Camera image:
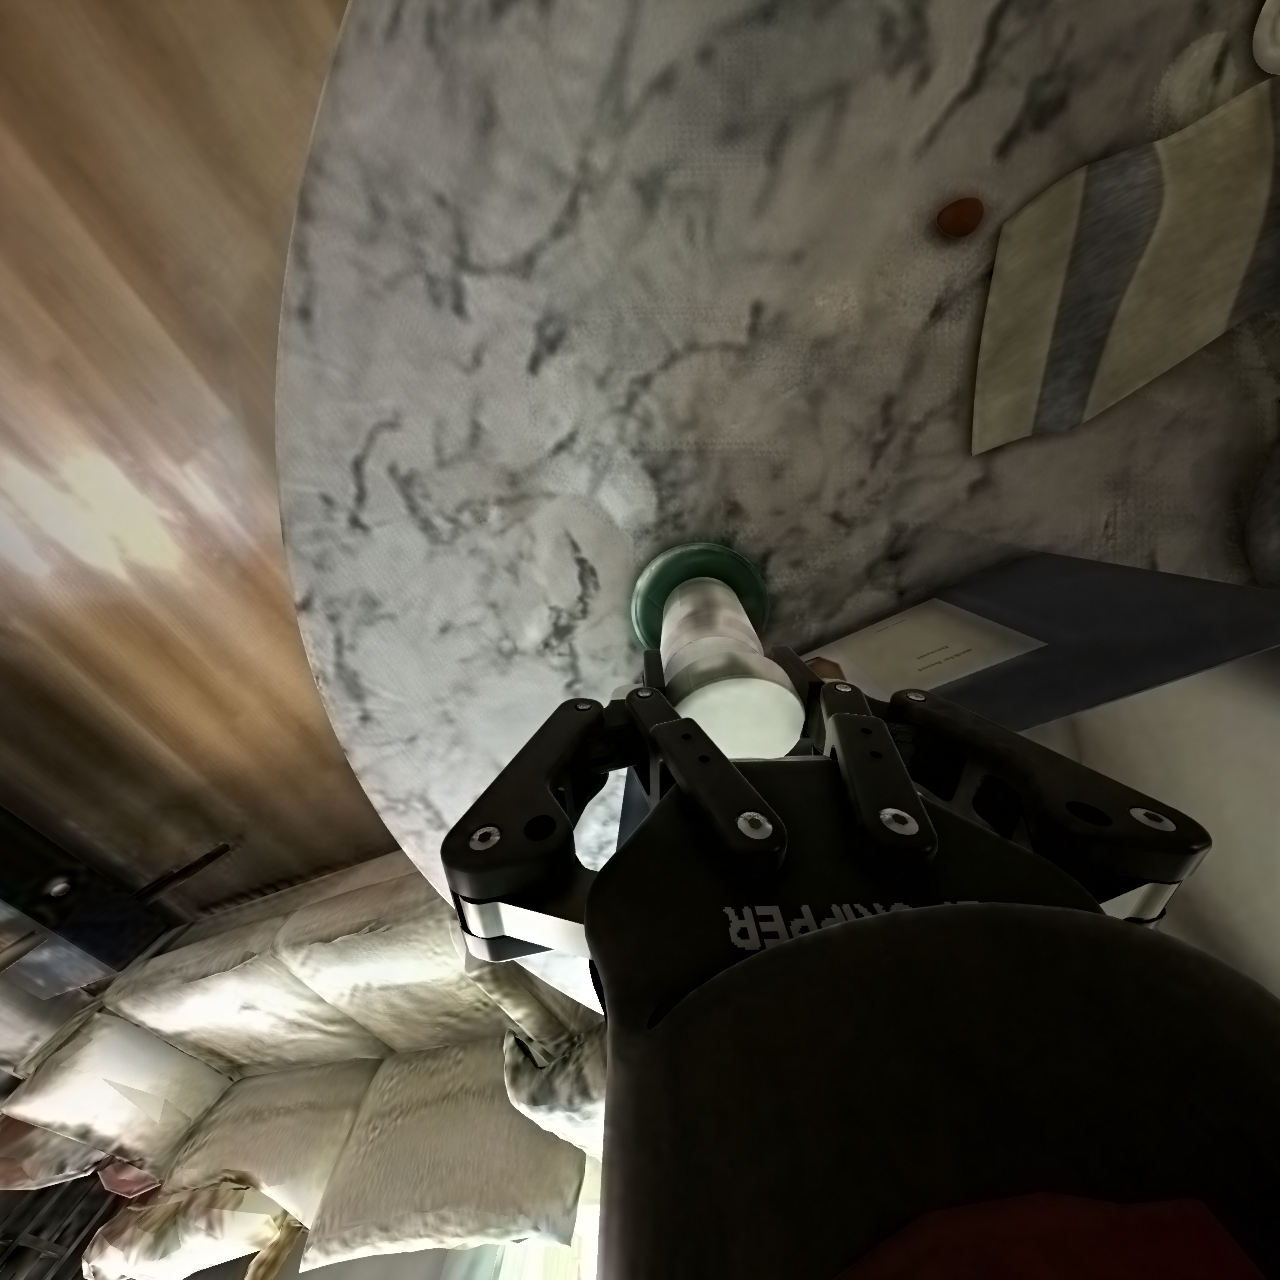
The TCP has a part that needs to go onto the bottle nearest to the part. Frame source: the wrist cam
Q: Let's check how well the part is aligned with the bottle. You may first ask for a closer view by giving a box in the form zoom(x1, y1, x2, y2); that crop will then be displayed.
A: zoom(620, 600, 830, 810)
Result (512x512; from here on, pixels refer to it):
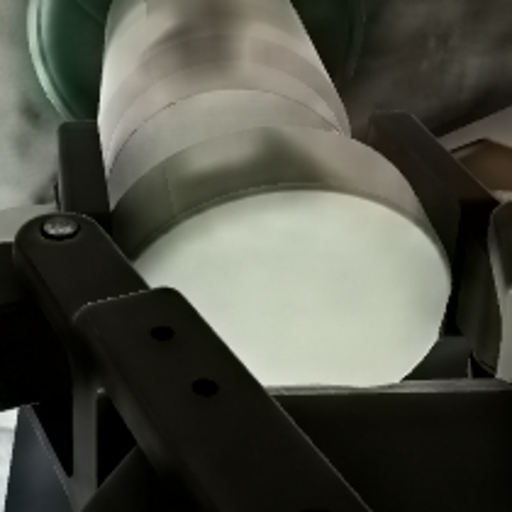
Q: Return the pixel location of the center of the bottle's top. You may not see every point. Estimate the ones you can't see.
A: x=232, y=205
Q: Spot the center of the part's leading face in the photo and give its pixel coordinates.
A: x=257, y=257
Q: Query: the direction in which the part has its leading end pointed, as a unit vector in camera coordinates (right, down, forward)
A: [-0.02, -0.55, 0.84]
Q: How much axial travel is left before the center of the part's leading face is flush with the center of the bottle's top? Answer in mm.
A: 18 mm
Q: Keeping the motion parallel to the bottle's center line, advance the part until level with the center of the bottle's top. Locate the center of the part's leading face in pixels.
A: x=245, y=201
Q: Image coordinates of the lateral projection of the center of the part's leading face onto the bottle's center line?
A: x=242, y=262
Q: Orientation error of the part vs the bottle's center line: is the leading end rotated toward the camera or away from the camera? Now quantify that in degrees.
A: toward, 11 deg
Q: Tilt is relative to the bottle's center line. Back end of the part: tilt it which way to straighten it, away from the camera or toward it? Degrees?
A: Toward the camera, 11°
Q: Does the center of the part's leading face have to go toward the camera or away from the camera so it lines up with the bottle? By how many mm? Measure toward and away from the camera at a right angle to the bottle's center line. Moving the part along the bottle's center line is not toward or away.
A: 0 mm
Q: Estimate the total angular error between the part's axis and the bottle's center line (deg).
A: 12 deg
